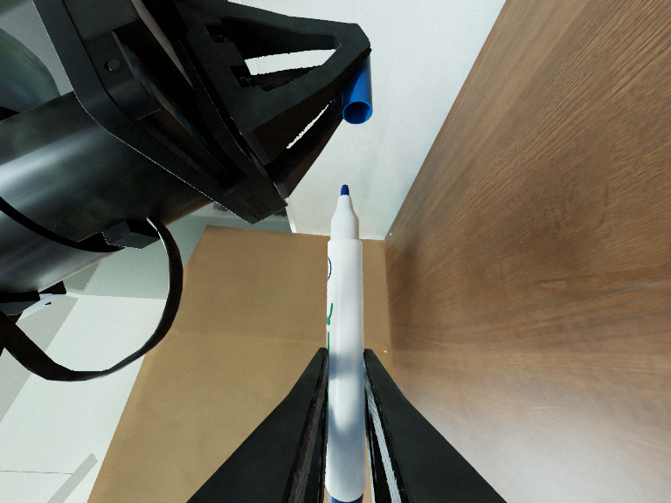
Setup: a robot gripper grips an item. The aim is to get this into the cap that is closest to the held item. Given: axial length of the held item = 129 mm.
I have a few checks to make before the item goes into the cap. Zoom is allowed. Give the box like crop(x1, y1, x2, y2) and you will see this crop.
crop(240, 40, 480, 280)
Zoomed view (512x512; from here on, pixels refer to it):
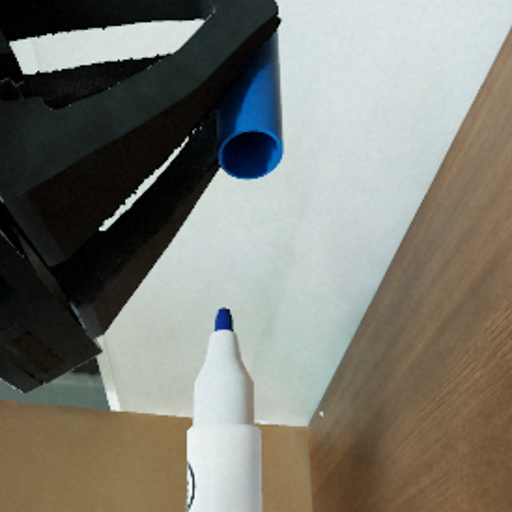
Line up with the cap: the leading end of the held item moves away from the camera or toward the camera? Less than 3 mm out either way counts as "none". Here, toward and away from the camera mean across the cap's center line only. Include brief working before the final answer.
Leading end at (223, 307), cap at (250, 155)
Gap along the axis ≈ 38.2 mm
Pushed straight in, it lands at (221, 151)
Its miss has a component of 6.0 px toward the camera
Scale that way ≈ 3.43 px/mm
Offset = 6.0 / 3.43 = 1.7 mm
Final answer: none
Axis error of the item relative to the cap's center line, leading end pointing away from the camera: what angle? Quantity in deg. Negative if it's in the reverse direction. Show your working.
If it were straight, the item would be seen about 64° from end-on
It's seen about 64° from end-on
Its back end leans 64 - 64 = 0°
Final answer: 0
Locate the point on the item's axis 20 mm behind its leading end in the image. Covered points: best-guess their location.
(223, 395)
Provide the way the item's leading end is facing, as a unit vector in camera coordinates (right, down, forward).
[0.01, -0.99, 0.14]
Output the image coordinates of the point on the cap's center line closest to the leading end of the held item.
(253, 309)
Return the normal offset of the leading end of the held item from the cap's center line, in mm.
6.8 mm
